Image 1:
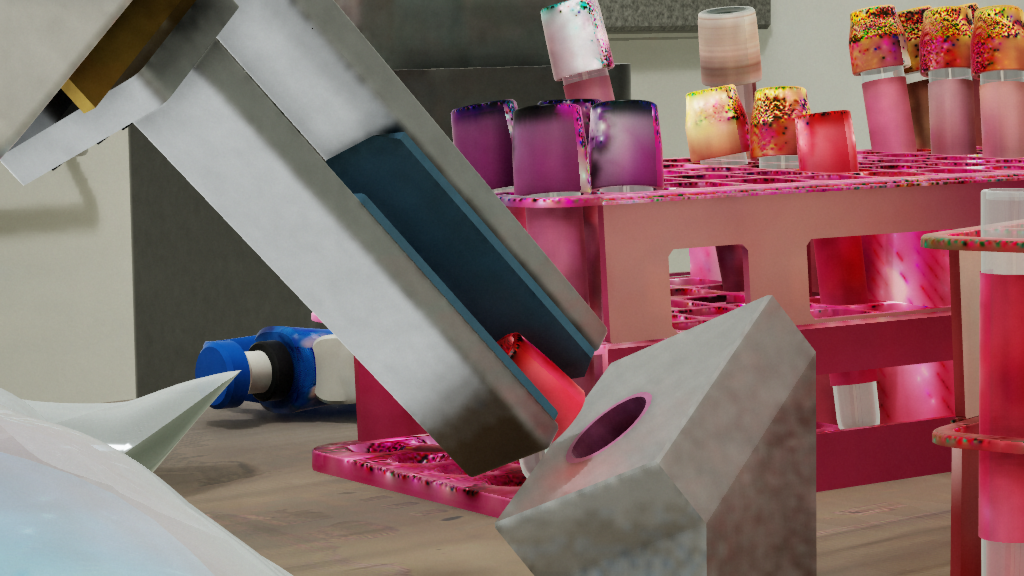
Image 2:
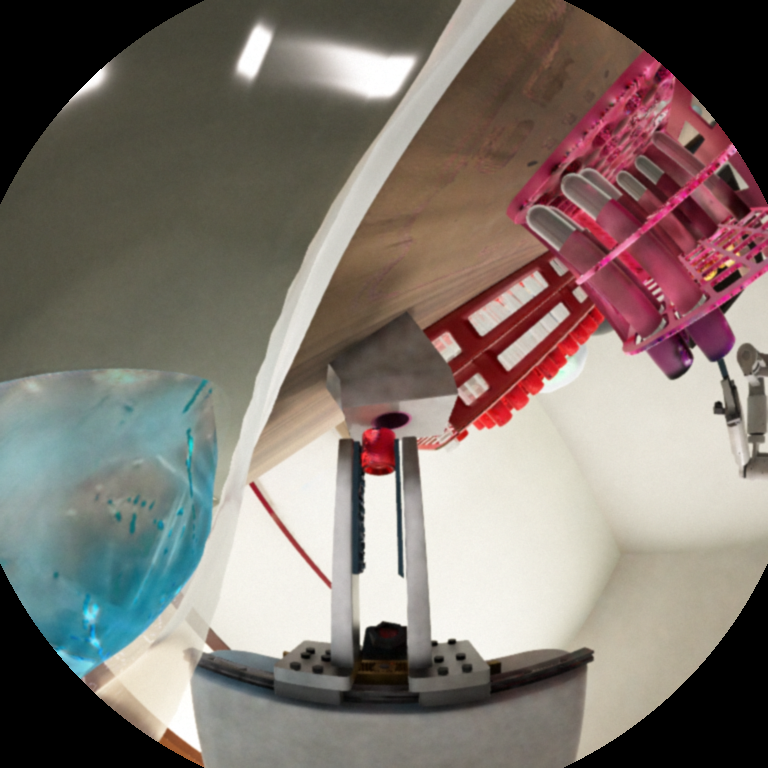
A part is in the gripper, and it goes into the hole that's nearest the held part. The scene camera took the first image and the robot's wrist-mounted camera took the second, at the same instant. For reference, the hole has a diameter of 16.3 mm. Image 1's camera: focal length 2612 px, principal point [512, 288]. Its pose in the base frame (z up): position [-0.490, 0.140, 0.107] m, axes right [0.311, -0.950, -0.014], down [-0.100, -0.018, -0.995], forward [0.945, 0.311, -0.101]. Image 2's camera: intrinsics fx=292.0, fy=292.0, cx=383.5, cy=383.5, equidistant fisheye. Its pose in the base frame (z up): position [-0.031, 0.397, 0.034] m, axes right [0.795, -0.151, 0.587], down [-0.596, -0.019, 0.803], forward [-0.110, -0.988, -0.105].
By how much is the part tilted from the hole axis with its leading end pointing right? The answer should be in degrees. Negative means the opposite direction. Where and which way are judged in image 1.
8

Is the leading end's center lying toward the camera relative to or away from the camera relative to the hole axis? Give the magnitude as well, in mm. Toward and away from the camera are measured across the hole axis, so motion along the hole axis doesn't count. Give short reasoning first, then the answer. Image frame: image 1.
Image 1: leading end at [556, 422], hole at [608, 427]
Image 2: leading end at [378, 435], hole at [391, 421]
Let g be the gap along the axis, d the offset away from image 1's camera, and s the offset to the right in image 1
s ≈ -6.6 mm
In image 1 it looks 6.3 mm out along the axis: 0.96 g + 0.29 d = 6.3
In image 2 it looks -6.3 mm across the axis (right is positive): 0.75 d + 0.66 s = -6.3
Solving: g = 7.3 mm, d = -2.6 mm
So: toward, 2.6 mm

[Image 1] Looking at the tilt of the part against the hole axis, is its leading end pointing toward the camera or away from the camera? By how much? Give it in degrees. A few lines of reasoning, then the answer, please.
Leading end at [556, 422]
10 mm back along its center line: [516, 384]
If it were straight, that would be at [521, 379]
The difference has a component of 0.3 px toward the camera
At about 1.48 px/mm, that's 0.3 / 1.48 = 0.2 mm
Its rear end leans asin(0.2 / 10) = 1° that way, so its leading end points away from the camera
So: away, 1°

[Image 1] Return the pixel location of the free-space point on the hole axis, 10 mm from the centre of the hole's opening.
[574, 384]

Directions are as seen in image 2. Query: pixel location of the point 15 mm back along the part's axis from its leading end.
[378, 467]

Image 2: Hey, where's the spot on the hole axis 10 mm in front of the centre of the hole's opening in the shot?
[394, 441]

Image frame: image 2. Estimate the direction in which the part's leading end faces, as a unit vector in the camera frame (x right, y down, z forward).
[-0.01, -0.78, 0.63]

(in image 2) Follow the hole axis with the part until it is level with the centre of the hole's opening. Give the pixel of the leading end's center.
[376, 420]

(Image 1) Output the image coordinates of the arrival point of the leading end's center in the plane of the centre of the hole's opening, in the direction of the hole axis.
[582, 454]

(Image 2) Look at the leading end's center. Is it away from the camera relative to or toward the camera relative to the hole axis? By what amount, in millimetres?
toward, 3.0 mm

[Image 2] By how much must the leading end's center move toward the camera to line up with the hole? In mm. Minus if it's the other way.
-3.0

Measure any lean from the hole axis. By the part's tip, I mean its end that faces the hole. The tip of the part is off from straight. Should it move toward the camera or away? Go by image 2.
toward

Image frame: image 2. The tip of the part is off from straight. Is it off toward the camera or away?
away
